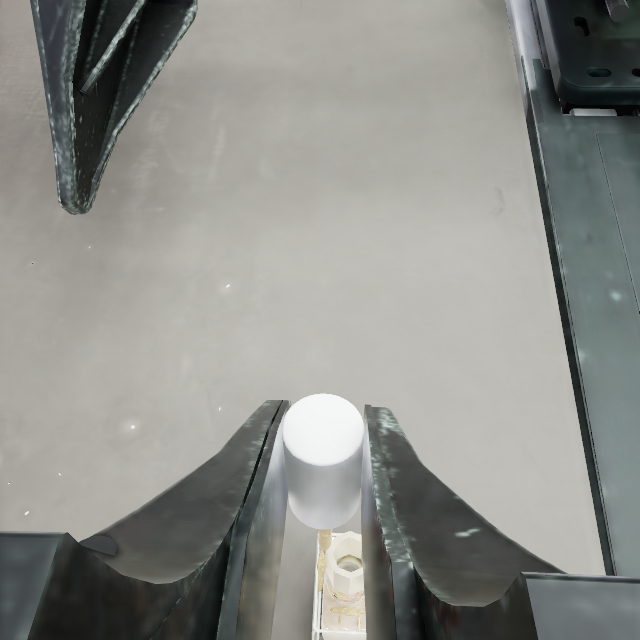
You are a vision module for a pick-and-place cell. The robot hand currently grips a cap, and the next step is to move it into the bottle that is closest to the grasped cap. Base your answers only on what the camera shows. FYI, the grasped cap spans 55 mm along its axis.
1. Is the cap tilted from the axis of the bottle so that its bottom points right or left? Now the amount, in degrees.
0°

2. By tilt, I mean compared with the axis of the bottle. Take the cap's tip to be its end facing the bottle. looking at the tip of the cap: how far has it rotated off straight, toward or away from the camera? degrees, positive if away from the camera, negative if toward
-6°

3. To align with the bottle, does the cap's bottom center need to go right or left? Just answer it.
Right

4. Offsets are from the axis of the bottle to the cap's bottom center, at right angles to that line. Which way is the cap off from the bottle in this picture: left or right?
left

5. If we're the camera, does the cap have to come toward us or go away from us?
toward us

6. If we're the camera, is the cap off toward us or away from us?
away from us
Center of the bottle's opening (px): x=350, y=554
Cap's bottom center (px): x=325, y=545
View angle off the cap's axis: 22°
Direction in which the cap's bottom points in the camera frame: [0.01, 0.63, 0.78]
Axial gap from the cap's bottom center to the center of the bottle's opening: 1.3 mm
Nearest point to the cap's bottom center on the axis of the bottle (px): x=350, y=553
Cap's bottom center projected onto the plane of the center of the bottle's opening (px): x=325, y=546
